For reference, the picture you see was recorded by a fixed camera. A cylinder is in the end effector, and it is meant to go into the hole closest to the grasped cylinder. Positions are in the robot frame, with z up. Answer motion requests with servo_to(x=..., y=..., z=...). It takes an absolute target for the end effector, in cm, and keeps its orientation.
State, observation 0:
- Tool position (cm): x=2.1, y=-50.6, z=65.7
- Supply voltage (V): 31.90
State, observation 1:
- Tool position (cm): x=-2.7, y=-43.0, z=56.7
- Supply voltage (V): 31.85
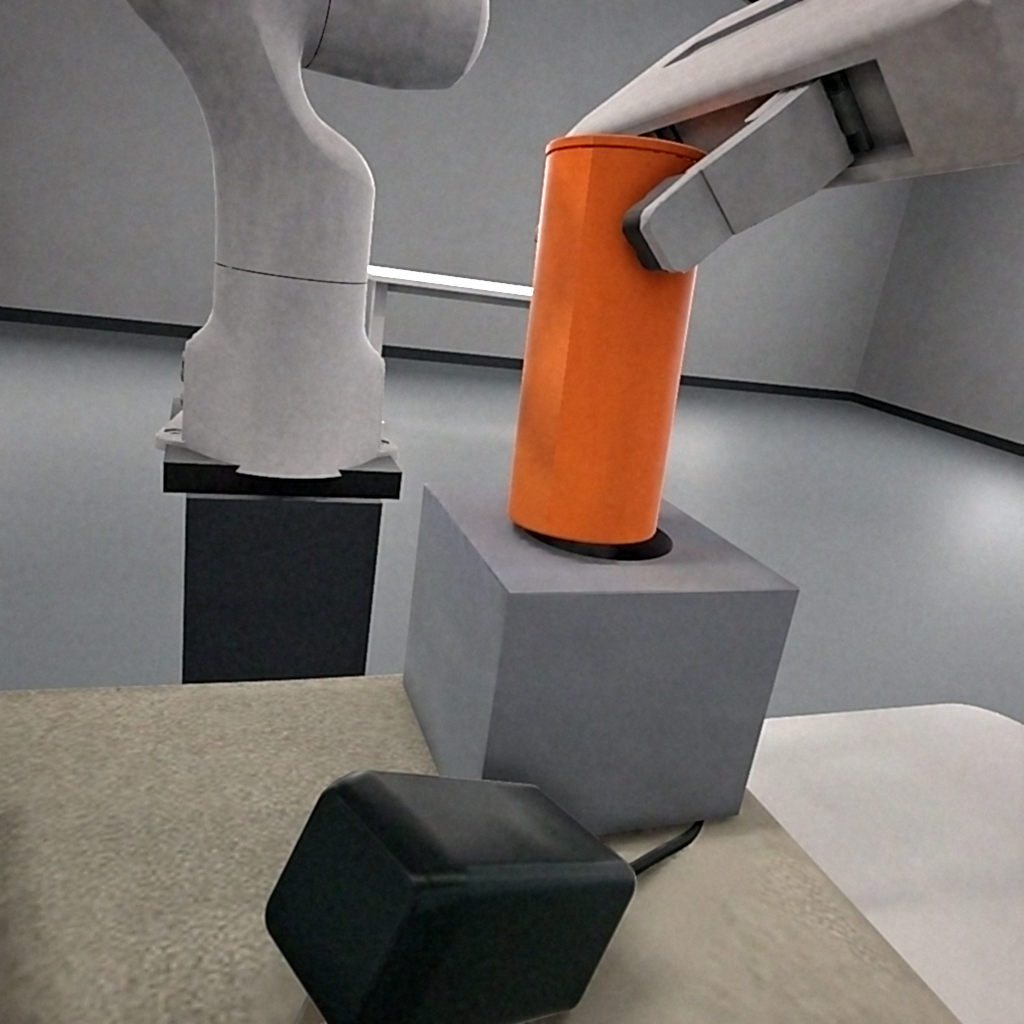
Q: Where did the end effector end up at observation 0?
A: x=2.1, y=-50.6, z=65.7
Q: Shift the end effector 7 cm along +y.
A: servo_to(x=-2.7, y=-36.0, z=56.7)
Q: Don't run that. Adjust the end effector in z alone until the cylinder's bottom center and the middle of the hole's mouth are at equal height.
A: servo_to(x=-2.7, y=-43.0, z=56.2)
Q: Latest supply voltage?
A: 31.85 V
